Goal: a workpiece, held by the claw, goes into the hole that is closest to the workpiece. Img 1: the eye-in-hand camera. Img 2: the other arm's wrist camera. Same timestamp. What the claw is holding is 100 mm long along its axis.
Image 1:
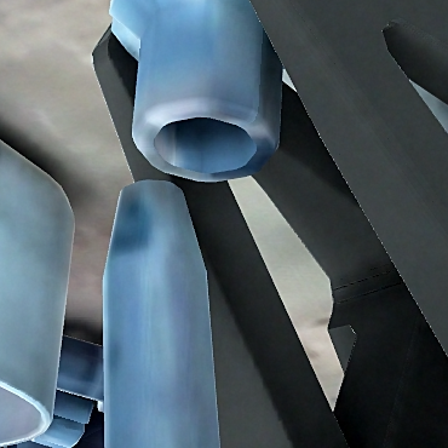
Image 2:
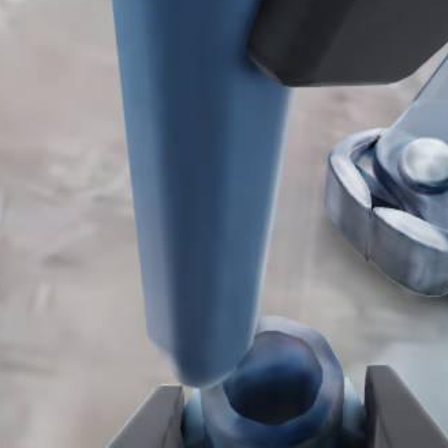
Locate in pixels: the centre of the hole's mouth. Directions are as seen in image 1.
(205, 145)
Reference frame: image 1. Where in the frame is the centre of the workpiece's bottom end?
(150, 196)
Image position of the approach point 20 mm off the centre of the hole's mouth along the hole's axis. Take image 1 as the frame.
(193, 329)
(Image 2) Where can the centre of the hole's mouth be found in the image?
(272, 376)
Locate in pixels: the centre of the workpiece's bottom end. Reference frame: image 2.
(201, 356)
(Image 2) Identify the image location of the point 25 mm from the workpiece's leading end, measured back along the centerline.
(204, 238)
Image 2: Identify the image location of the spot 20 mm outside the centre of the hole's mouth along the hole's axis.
(270, 274)
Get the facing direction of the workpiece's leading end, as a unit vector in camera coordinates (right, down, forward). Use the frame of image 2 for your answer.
[-0.10, 0.58, 0.81]
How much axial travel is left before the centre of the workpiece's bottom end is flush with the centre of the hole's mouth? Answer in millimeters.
4 mm
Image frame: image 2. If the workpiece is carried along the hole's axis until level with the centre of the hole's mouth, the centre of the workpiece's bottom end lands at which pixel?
(203, 372)
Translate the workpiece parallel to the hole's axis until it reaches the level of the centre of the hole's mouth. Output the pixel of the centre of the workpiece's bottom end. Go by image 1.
(153, 166)
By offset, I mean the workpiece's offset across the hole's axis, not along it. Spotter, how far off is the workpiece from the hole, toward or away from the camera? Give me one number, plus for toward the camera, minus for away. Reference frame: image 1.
-5 mm
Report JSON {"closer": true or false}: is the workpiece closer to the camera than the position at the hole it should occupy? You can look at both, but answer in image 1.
{"closer": false}
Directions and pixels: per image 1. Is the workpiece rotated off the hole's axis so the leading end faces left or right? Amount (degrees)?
Left, 7.0°
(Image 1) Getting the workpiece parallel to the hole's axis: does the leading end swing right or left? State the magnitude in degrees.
Right, 7.0°
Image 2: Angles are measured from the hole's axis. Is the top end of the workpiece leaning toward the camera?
Yes
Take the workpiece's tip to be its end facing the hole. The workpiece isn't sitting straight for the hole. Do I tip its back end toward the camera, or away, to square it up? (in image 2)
Away
